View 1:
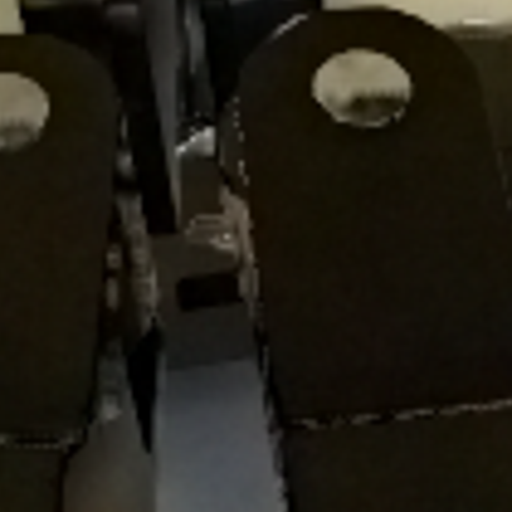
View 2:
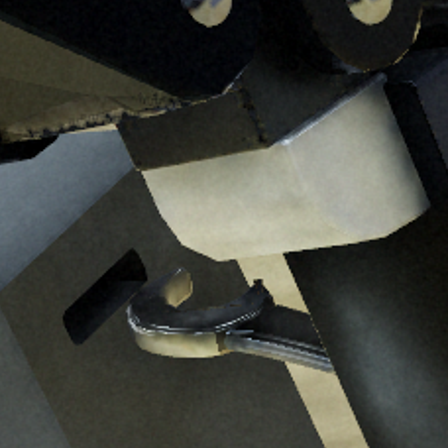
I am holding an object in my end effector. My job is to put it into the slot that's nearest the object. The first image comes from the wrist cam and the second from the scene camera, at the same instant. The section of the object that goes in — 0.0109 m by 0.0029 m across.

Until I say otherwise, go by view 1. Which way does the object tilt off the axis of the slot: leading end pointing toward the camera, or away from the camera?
toward

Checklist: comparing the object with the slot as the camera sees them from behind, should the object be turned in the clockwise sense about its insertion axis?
No

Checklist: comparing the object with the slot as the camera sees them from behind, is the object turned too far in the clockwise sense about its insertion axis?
Yes
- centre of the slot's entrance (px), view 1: (246,284)
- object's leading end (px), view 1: (239,245)
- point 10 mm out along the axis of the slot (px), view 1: (229,208)
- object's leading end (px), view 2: (144,297)
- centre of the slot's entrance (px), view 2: (105,297)
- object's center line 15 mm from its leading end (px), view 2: (273,332)
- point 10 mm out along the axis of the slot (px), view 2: (185,294)
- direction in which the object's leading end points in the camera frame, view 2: [-0.75, -0.24, 0.62]
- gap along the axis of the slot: 0.50 cm
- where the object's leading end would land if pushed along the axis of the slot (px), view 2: (105,298)
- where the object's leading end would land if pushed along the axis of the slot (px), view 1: (247,283)
